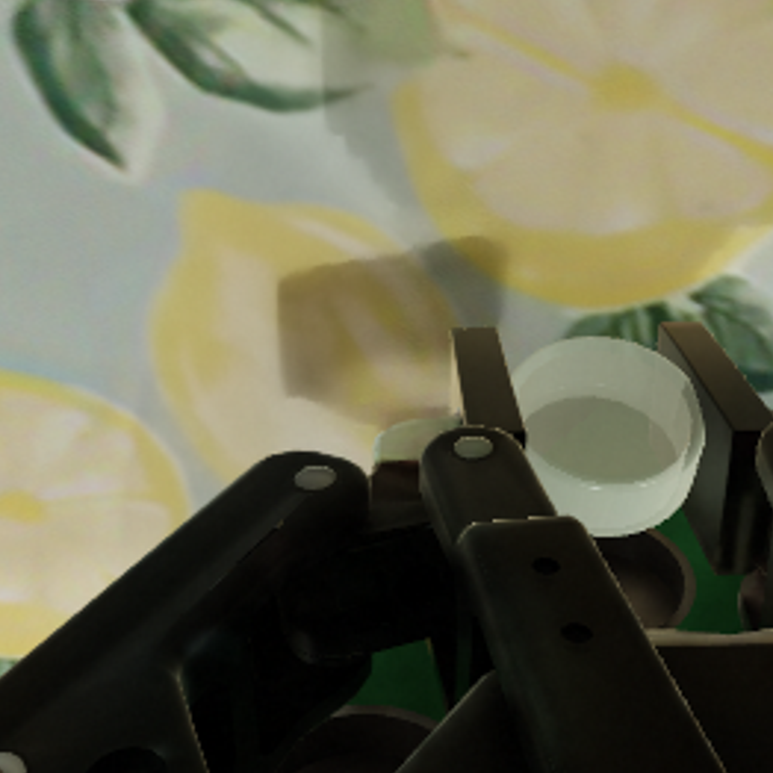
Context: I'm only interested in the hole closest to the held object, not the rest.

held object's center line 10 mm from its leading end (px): (602, 414)
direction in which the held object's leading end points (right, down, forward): [0.00, 0.71, 0.70]
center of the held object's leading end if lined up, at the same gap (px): (591, 447)
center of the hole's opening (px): (584, 572)
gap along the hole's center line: 23.3 mm
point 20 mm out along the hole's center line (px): (590, 466)
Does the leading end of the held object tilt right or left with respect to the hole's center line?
left
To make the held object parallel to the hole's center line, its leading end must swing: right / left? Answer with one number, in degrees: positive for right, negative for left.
4
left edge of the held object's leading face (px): (498, 446)
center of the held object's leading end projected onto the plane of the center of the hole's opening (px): (586, 585)
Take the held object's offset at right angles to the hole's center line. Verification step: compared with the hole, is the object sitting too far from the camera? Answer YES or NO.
NO
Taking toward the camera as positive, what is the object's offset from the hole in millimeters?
3.0 mm
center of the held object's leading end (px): (594, 459)
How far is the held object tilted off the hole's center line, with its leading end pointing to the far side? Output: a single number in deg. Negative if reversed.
18
